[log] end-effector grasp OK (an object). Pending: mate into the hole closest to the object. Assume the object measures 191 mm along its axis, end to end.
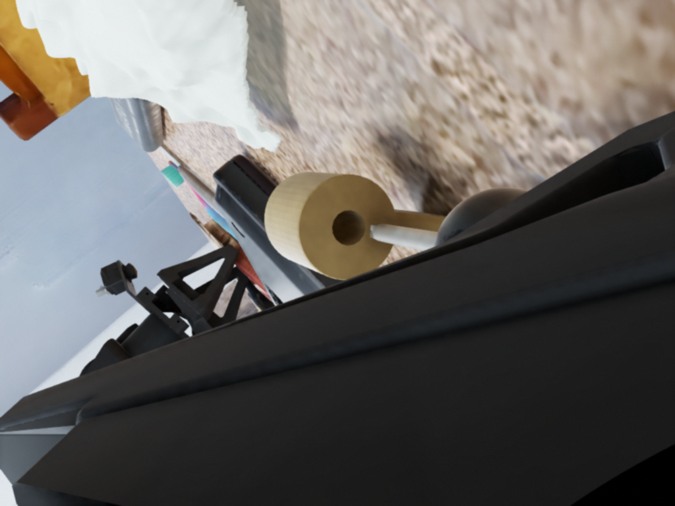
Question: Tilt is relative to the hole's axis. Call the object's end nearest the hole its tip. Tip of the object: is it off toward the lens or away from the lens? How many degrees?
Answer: Away from the lens, 6.4°

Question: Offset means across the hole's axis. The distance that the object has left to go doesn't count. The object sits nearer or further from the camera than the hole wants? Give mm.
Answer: Further, 7 mm.

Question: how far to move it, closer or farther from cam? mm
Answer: closer, 7 mm
